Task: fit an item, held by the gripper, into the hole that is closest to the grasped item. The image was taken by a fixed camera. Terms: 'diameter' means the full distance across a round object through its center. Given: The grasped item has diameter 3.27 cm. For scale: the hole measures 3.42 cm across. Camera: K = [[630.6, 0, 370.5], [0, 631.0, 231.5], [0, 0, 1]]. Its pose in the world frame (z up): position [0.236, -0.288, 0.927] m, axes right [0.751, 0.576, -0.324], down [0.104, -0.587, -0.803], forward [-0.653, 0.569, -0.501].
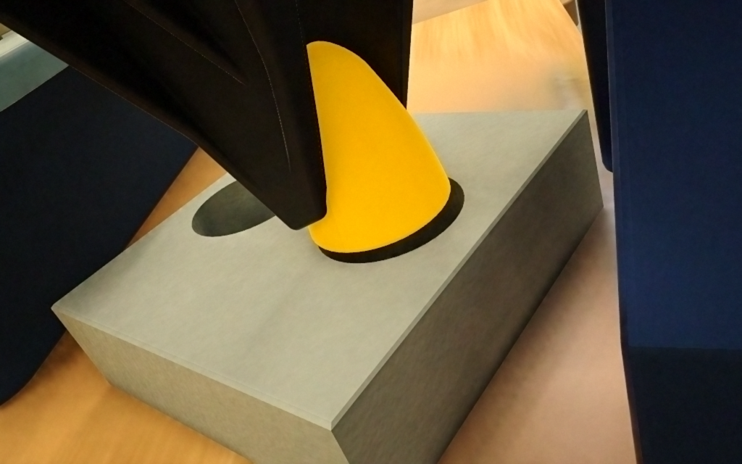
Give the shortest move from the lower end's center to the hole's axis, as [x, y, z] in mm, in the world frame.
[1.6, 0.4, 0.0]
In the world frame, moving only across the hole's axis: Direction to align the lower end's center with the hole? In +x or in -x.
+x
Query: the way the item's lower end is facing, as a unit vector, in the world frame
[0.02, 0.00, -1.00]
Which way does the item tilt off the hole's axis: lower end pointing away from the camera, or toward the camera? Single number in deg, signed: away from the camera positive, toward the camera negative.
-1
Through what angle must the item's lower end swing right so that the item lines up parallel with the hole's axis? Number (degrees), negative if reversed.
-1
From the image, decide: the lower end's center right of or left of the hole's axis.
Left
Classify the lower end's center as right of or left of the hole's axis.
Left
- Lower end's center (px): [380, 209]
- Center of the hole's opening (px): [388, 214]
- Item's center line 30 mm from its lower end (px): [330, 85]
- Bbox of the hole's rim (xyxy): [316, 173, 464, 263]
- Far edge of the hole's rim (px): [376, 183]
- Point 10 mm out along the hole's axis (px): [374, 176]
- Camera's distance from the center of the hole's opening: 14.0 cm
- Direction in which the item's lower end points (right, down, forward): [0.34, 0.81, 0.48]
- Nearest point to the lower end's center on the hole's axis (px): [386, 209]
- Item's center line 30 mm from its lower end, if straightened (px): [332, 85]
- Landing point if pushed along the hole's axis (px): [382, 215]
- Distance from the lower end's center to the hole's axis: 1.7 mm
